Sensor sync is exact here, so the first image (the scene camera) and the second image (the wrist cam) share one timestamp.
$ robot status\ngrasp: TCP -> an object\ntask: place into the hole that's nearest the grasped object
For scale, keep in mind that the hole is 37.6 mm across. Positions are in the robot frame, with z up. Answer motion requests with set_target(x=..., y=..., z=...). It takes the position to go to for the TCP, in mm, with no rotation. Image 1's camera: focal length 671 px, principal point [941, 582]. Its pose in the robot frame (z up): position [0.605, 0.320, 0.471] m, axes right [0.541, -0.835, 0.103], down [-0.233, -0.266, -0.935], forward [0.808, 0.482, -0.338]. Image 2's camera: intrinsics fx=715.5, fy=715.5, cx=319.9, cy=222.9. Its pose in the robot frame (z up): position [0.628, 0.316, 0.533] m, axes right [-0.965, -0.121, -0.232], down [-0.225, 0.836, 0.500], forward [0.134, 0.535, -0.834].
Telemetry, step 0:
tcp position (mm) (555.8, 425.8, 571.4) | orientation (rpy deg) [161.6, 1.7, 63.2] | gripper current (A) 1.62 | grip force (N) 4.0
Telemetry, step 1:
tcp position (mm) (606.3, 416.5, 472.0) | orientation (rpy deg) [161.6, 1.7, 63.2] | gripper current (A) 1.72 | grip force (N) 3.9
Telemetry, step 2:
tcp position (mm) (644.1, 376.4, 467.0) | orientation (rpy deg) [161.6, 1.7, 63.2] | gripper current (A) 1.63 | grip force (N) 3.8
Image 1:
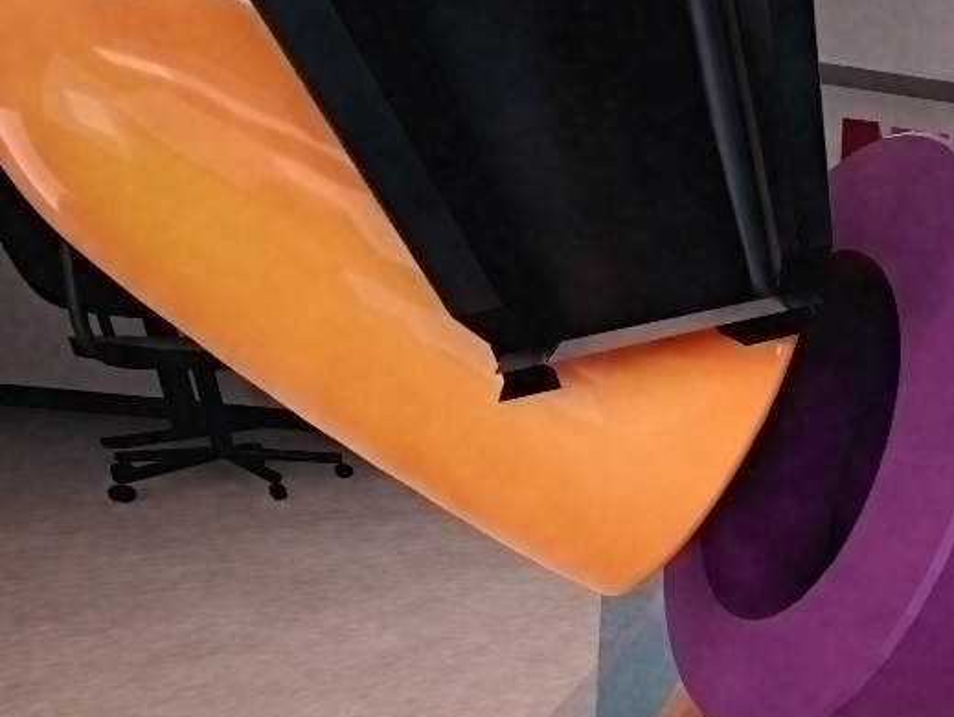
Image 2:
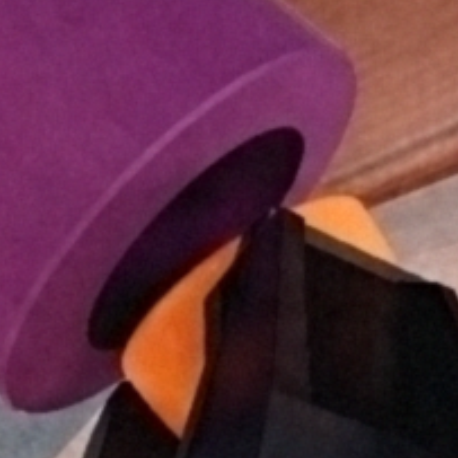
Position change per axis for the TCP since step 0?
(88.3, -49.4, -104.4)

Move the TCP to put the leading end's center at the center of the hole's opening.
set_target(x=649.6, y=372.1, z=466.5)
